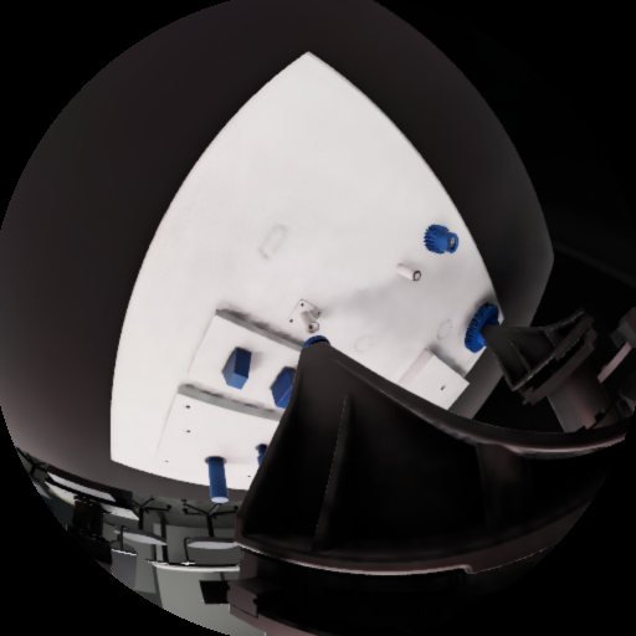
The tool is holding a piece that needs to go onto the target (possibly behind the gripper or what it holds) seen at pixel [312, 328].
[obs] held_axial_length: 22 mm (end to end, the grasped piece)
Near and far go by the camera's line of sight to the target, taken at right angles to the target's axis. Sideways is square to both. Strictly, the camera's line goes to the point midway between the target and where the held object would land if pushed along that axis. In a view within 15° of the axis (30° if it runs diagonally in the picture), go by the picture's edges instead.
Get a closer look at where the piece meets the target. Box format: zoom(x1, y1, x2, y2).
zoom(240, 260, 370, 390)
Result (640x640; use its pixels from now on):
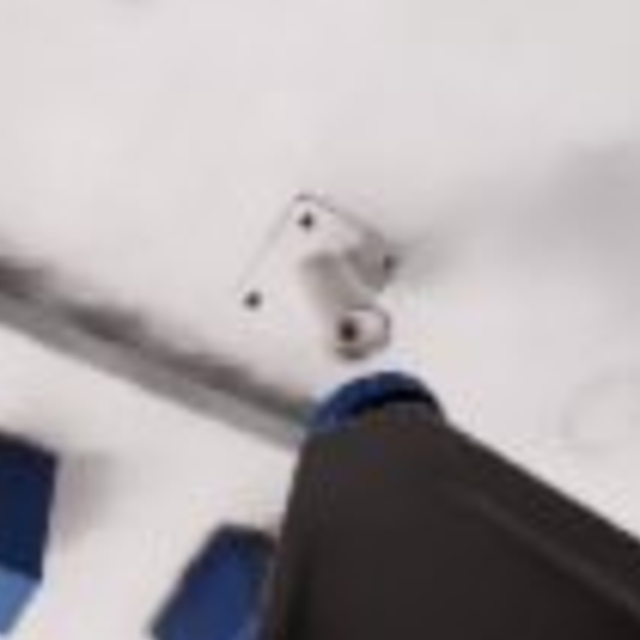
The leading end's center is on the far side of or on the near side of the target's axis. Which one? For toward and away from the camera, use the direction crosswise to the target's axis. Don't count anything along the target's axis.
Near side
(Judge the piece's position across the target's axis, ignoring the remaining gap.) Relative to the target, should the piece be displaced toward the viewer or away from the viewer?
Away from the viewer
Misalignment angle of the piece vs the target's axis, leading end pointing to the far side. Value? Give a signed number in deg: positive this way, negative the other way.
-4
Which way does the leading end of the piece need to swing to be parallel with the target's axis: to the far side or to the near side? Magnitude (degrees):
4° to the far side
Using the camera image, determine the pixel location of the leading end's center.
[370, 428]
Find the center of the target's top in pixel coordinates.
[359, 337]
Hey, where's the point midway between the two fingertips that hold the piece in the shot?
[402, 459]
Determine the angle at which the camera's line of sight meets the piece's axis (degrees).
43
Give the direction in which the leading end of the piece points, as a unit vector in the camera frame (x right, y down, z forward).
[-0.36, -0.49, 0.79]
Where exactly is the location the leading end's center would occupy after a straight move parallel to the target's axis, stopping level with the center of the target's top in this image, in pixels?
[308, 329]
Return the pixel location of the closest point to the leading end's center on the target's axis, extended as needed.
[427, 435]
